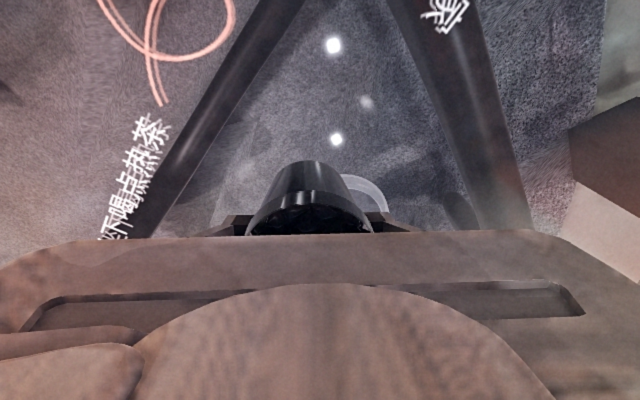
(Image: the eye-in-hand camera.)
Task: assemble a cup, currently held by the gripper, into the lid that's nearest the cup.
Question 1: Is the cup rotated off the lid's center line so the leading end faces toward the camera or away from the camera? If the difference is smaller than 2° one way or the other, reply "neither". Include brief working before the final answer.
Leading end at (308, 195)
30 mm back along its center line: (308, 220)
If it were straight, that would be at (308, 220)
The difference has a component of 0.6 px toward the camera
At about 1.44 px/mm, that's 0.6 / 1.44 = 0.4 mm
Its tail end leans asin(0.4 / 30) = 1° that way, so its leading end points away from the camera
So: neither
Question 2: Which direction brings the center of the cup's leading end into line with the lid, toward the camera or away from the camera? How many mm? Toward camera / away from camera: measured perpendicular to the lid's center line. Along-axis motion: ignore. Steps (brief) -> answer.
Leading end at (308, 195), lid at (342, 224)
Gap along the axis ≈ 4.1 mm
Pushed straight in, it lands at (308, 192)
Its miss has a component of 35.7 px toward the camera
Scale that way ≈ 1.21 px/mm
Offset = 35.7 / 1.21 = 29.5 mm
So: Away, 29.5 mm
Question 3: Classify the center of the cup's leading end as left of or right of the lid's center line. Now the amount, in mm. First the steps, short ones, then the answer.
Leading end at (308, 195), lid at (342, 224)
Gap along the axis ≈ 4.1 mm
Pushed straight in, it lands at (308, 192)
Its miss has a component of 31.2 px left
Scale that way ≈ 1.43 px/mm
Offset = 31.2 / 1.43 = 21.8 mm
So: Left, 21.8 mm
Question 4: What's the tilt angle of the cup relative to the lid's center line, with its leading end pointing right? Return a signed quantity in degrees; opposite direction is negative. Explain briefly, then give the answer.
Leading end at (308, 195)
30 mm back along its center line: (308, 220)
If it were straight, that would be at (308, 220)
The difference has a component of 1.0 px right
At about 1.73 px/mm, that's 1.0 / 1.73 = 0.6 mm
Its tail end leans asin(0.6 / 30) = 1° that way, so its leading end points left
So: -1
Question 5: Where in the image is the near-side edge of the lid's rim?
(340, 188)
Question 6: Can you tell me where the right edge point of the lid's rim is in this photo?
(384, 221)
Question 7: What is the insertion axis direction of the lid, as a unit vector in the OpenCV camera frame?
[-0.03, -0.51, 0.86]
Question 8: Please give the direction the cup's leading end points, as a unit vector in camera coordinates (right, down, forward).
[-0.05, -0.49, 0.87]
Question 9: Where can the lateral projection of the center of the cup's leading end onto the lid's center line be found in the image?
(343, 228)
